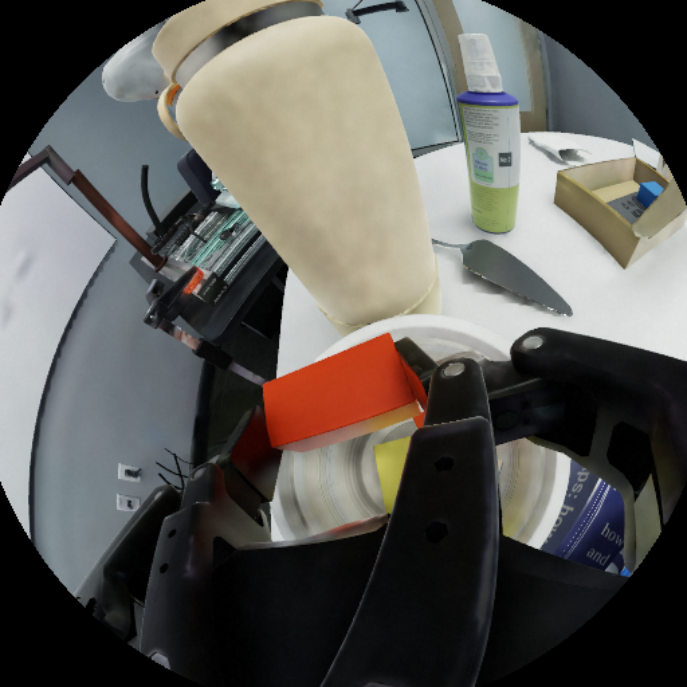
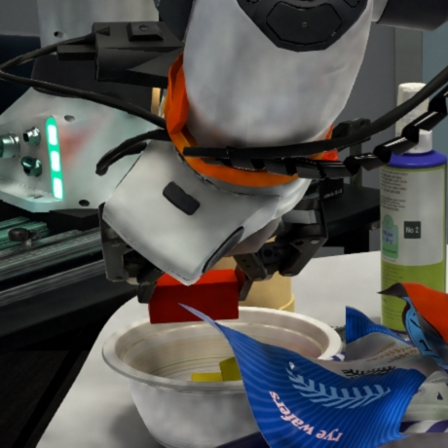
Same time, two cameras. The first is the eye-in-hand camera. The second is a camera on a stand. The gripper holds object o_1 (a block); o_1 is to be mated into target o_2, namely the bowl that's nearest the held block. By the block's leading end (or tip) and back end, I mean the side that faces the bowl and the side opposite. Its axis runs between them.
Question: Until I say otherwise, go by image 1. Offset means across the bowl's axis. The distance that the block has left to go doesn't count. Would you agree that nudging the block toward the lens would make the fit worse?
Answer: No

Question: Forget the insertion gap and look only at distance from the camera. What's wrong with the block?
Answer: Too far from the camera.

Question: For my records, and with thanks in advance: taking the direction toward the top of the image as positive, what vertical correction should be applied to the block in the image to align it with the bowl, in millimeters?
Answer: -11.2 mm

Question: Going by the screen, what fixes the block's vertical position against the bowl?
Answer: Bring it lower

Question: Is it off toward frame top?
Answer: Yes
